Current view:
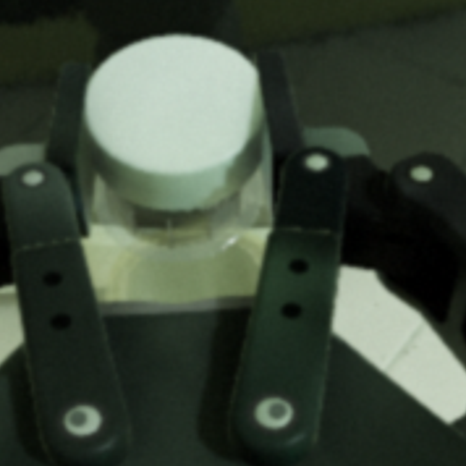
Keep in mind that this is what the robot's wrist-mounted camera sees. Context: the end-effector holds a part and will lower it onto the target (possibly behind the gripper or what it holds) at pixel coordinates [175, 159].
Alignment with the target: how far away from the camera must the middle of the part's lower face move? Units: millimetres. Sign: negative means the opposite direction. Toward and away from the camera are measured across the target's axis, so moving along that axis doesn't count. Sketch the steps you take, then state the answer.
Leading end at (176, 137), target at (175, 159)
Gap along the axis ≈ 2.0 mm
Pushed straight on, it lands at (177, 142)
Its miss has a component of 16.4 px away from the camera
Scale that way ≈ 3.43 px/mm
Offset = 16.4 / 3.43 = 4.8 mm
Final answer: -4.8

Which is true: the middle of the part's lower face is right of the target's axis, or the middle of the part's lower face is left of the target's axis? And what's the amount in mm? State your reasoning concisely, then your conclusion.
Leading end at (176, 137), target at (175, 159)
Gap along the axis ≈ 2.0 mm
Pushed straight on, it lands at (177, 142)
Its miss has a component of 3.0 px right
Scale that way ≈ 4.42 px/mm
Offset = 3.0 / 4.42 = 0.7 mm
Final answer: right, 0.7 mm

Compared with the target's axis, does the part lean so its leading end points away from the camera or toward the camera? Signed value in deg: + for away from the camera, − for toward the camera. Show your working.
If it were straight, the part would be seen about 39° from end-on
It's seen about 39° from end-on
Its top leans 39 - 39 = 0°
Final answer: 0
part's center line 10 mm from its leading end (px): (174, 108)
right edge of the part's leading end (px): (265, 130)
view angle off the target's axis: 38°
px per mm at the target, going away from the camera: 3.5
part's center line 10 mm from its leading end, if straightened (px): (174, 108)
